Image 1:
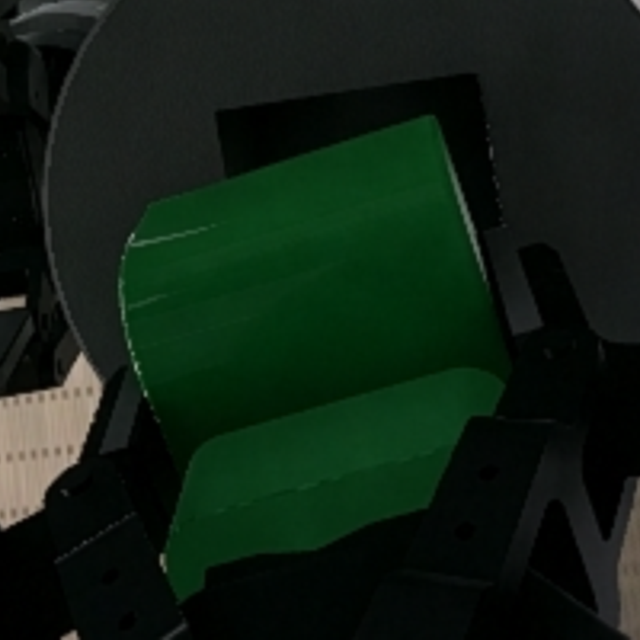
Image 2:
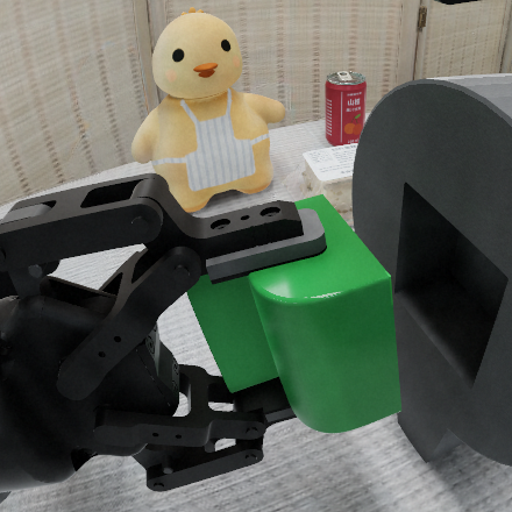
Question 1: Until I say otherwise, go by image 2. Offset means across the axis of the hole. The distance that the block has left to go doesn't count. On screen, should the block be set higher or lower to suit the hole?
lower
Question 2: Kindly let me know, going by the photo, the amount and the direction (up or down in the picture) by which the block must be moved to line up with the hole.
Down, 6.1 mm
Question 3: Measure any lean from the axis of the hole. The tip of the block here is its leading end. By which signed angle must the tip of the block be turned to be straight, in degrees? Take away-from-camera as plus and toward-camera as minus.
+5°
